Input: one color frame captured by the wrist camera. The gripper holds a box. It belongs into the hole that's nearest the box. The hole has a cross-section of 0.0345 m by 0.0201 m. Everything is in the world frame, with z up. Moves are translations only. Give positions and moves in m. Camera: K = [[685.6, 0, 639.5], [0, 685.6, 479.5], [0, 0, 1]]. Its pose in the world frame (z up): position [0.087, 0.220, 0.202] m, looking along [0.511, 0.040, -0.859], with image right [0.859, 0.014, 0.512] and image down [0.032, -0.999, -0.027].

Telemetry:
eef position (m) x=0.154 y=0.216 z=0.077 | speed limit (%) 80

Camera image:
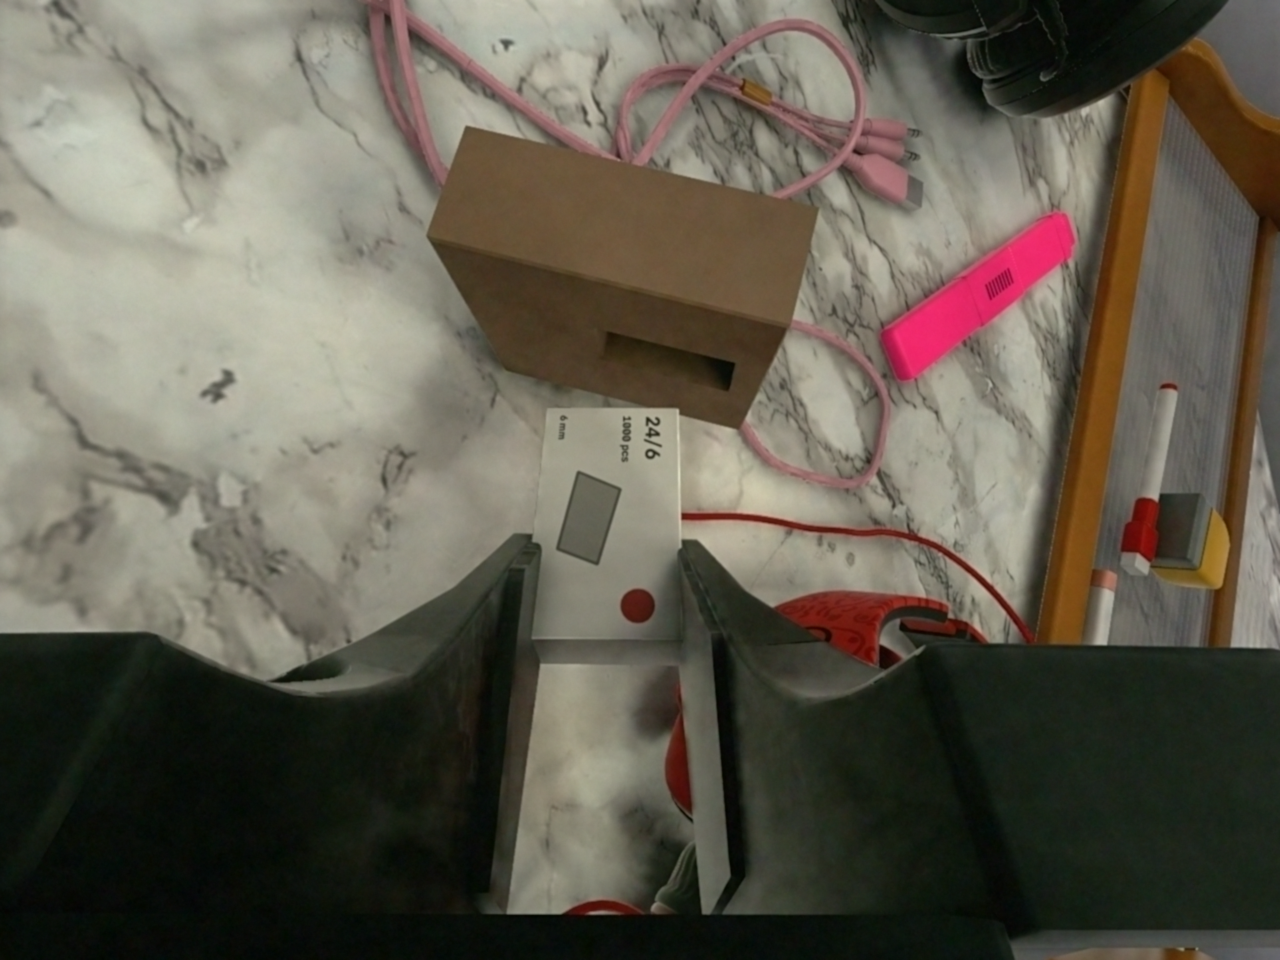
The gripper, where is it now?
x=0.154 y=0.216 z=0.077
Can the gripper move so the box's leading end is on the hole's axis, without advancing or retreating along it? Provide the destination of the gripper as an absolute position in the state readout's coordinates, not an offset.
x=0.161 y=0.214 z=0.079
